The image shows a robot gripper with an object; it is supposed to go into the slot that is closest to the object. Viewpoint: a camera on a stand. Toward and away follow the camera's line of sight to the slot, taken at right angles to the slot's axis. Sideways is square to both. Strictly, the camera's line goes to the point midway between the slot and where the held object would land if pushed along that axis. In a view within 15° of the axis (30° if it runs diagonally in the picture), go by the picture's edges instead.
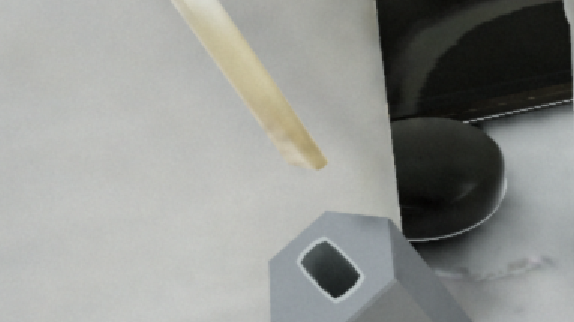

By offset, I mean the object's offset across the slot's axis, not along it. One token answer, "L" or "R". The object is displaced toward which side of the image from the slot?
R
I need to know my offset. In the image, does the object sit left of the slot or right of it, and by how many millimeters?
Right of it, 5.8 mm
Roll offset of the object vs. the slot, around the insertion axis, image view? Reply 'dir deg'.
ccw 17
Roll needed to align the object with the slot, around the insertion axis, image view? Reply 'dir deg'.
cw 17
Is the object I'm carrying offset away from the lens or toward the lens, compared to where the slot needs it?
It's offset away from the lens.
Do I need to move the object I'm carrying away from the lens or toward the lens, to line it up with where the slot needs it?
I need to move it toward the lens.
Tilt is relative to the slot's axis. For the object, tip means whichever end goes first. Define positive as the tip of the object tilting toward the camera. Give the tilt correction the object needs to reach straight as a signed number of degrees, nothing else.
-14
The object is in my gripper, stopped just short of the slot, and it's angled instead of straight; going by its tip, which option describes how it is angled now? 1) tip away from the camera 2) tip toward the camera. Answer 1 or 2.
2
